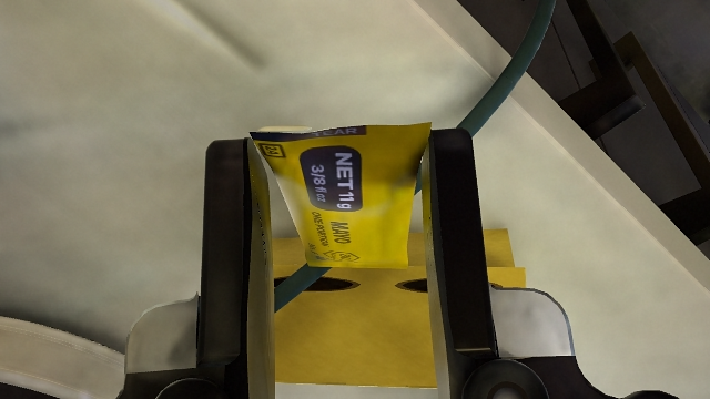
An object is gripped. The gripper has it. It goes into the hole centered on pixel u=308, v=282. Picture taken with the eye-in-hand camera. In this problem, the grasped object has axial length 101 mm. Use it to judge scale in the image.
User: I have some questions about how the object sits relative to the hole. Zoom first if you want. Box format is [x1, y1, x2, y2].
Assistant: [190, 9, 580, 399]
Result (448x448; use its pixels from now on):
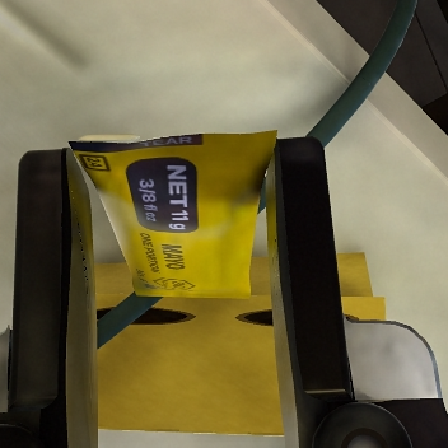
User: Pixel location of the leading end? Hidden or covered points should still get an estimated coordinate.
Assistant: (192, 296)
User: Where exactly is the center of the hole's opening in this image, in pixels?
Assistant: (136, 314)
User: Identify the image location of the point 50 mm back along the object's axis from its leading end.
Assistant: (185, 238)
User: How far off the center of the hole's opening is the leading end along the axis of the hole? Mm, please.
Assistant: Can't tell exactly from nearly end-on: probably 13 to 37 mm. A side view would help.
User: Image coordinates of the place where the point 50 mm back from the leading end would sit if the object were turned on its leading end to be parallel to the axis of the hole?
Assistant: (161, 251)
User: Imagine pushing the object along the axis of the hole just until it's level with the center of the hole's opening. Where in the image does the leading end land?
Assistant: (205, 314)
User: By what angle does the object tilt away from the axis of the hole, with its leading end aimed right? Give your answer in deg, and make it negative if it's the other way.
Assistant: -6
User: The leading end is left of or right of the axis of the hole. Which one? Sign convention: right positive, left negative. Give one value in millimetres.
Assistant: 20.6
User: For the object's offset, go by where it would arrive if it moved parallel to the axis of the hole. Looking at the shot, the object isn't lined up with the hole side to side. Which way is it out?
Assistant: Right
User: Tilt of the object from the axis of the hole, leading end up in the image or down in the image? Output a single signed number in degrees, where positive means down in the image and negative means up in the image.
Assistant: 3
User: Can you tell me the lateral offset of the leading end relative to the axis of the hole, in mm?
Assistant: 20.6 mm
